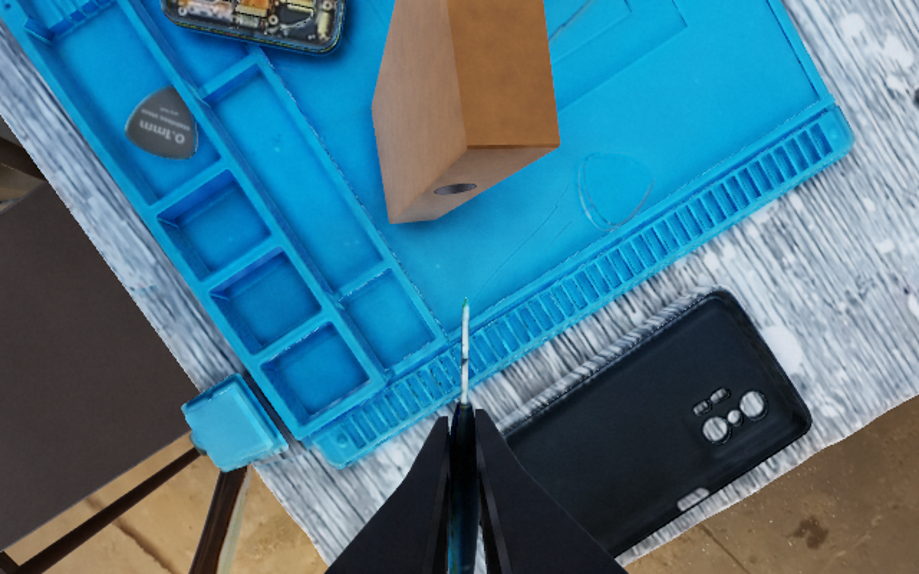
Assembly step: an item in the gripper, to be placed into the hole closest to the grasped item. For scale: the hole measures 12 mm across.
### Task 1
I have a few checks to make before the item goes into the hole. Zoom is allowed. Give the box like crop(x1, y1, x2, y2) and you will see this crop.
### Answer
crop(270, 80, 570, 380)
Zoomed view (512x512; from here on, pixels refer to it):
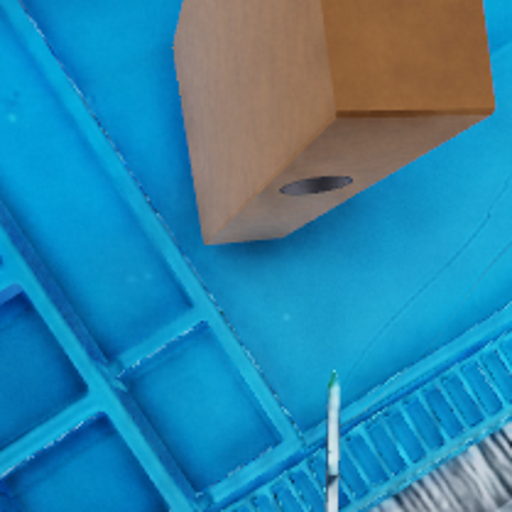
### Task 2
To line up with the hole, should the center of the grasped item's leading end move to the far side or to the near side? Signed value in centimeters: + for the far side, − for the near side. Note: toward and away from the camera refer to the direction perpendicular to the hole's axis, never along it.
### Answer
-0.4
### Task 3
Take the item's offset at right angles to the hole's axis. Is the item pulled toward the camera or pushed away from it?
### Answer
pushed
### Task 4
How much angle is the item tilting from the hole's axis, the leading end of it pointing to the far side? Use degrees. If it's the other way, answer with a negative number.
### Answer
+7
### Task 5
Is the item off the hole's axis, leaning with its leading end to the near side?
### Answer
no
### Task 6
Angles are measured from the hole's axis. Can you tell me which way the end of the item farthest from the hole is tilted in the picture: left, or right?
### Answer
Left
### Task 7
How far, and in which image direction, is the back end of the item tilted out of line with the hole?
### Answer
9° to the left
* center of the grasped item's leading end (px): (334, 370)
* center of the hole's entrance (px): (316, 185)
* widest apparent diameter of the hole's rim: 68 px
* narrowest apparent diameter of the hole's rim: 15 px
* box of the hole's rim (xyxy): [282, 176, 350, 194]
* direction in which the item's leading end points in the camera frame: [0.02, -1.00, 0.04]
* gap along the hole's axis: 3.4 cm
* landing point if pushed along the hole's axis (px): (308, 191)
